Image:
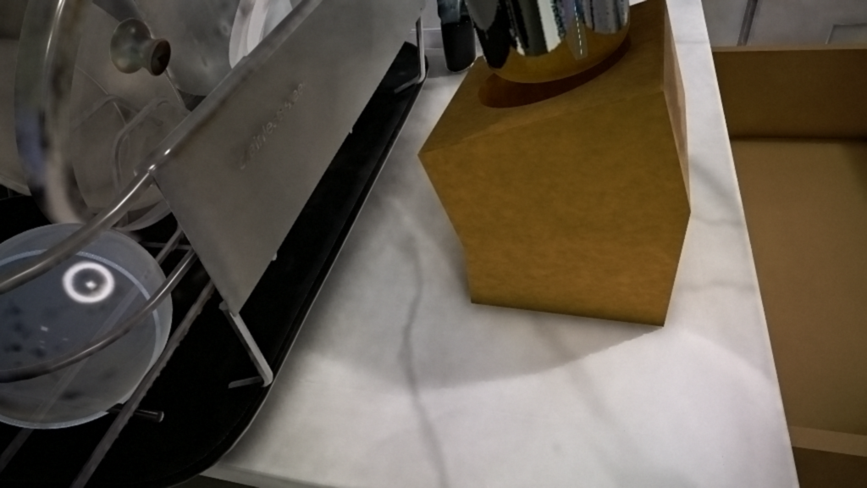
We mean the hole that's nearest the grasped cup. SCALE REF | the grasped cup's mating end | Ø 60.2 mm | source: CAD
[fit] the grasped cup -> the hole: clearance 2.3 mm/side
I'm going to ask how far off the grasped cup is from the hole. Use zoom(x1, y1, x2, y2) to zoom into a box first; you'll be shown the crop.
zoom(420, 0, 740, 320)
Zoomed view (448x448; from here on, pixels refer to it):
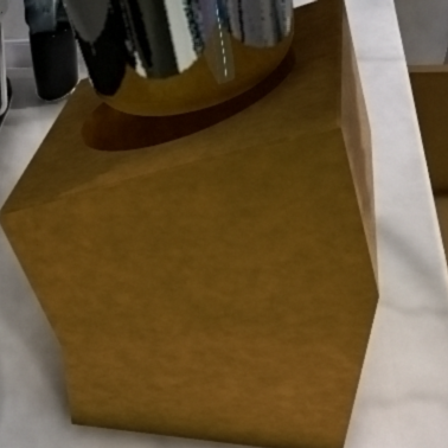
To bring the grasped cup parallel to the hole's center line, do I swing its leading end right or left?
right
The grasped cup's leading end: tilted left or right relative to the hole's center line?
left
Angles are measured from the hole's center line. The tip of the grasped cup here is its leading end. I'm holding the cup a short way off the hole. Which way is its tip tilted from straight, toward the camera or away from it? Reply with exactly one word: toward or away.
away
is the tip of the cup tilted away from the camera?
yes
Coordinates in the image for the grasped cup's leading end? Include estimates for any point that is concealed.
[191, 68]
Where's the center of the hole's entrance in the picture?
[182, 93]
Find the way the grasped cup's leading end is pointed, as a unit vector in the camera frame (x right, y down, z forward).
[0.32, 0.69, 0.64]
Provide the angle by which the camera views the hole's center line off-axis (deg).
71.1
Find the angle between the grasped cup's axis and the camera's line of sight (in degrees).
63.9
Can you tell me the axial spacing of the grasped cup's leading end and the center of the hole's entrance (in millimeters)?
5.3
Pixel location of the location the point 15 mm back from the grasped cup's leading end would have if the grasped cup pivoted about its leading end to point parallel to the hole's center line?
[175, 19]
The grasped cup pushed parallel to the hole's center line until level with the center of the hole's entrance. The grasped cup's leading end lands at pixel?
[196, 85]
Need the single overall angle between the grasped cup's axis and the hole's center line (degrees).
10.3
